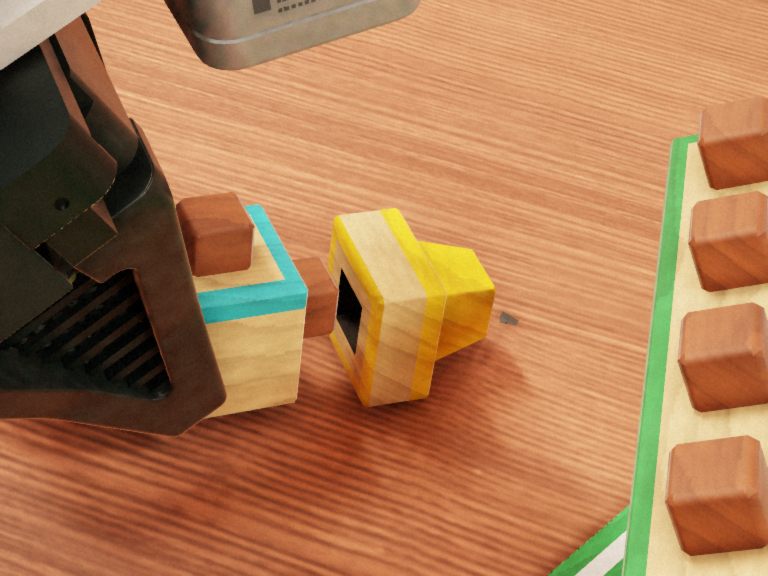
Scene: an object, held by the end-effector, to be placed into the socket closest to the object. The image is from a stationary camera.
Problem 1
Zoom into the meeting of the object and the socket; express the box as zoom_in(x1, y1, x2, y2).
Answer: zoom_in(100, 130, 400, 430)
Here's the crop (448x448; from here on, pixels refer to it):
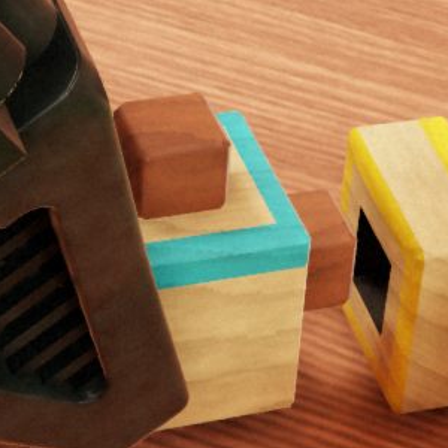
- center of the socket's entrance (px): (370, 271)
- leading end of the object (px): (341, 245)
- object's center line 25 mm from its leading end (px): (176, 271)
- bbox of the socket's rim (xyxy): [350, 204, 391, 337]
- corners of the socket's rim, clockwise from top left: (360, 204), (391, 265), (380, 337), (350, 277)
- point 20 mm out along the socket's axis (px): (241, 289)
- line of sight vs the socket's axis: 72 degrees
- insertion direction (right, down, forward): [0.93, -0.13, 0.33]
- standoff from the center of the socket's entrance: 6 mm
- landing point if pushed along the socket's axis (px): (379, 240)

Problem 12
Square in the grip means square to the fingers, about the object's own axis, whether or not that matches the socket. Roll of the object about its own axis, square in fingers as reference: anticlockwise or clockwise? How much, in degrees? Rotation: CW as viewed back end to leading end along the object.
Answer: anticlockwise, 1 degree

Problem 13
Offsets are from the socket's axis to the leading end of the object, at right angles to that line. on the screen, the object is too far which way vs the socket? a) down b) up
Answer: b

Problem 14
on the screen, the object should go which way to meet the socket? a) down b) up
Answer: a

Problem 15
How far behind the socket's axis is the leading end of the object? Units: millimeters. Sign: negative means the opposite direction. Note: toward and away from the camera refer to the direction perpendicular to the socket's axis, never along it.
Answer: -6

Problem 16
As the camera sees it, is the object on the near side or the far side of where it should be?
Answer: the near side
